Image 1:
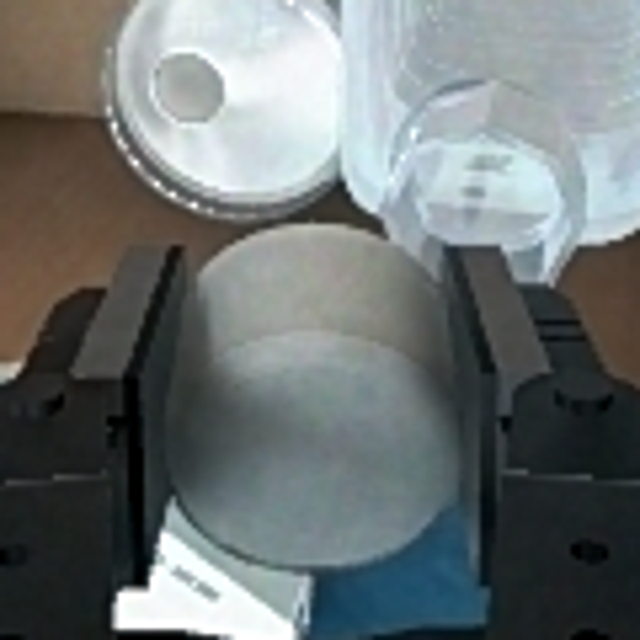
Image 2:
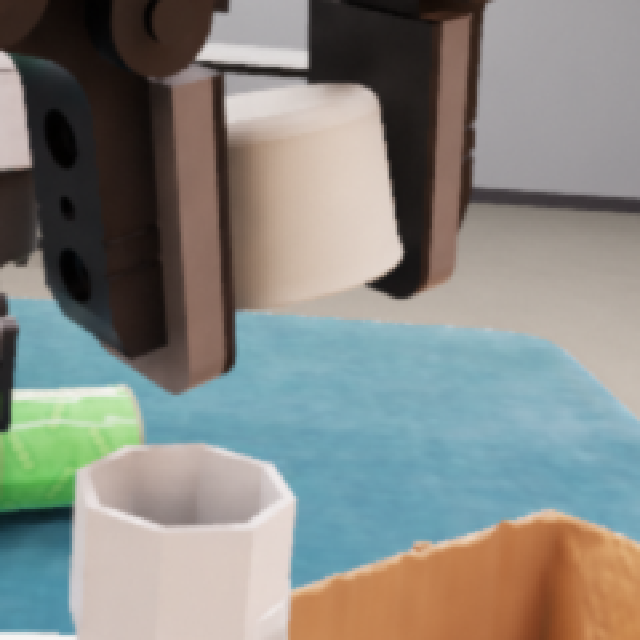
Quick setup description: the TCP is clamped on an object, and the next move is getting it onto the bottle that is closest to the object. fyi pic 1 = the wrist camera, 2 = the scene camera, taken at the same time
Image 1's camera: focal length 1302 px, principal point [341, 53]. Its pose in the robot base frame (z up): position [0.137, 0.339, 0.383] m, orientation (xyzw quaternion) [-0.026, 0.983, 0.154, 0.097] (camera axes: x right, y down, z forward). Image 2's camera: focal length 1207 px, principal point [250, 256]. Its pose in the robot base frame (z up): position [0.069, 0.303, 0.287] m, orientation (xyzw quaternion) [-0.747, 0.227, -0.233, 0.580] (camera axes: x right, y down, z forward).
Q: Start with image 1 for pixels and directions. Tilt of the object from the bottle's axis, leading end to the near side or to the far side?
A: Near side

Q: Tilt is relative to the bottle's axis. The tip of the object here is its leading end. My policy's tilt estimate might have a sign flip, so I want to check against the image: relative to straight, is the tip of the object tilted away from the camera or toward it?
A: The tip is tilted toward the camera.

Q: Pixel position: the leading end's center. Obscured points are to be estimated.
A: [315, 339]

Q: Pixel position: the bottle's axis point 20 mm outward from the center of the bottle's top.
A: [462, 293]

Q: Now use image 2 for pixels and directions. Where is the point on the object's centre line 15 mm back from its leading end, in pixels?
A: [256, 155]

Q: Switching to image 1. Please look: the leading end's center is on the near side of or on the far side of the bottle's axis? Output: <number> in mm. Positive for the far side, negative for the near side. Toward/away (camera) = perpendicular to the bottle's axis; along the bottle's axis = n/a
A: 10.4

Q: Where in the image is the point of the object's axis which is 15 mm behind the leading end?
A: [313, 428]

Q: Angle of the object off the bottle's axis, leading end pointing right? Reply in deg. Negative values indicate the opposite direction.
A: -14

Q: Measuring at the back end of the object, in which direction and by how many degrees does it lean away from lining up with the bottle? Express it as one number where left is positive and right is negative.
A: -14°

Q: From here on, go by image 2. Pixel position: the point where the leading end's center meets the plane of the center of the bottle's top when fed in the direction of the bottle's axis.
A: [260, 441]

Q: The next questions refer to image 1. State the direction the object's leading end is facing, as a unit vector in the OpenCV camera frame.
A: [-0.01, -0.43, 0.90]

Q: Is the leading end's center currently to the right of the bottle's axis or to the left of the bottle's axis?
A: Left

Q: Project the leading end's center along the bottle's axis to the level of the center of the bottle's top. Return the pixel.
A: [352, 252]

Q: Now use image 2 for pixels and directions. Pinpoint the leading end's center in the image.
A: [276, 271]

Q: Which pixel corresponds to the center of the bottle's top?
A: [184, 483]

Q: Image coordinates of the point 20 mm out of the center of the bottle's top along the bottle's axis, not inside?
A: [197, 321]

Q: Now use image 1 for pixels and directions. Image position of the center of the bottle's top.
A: [479, 221]
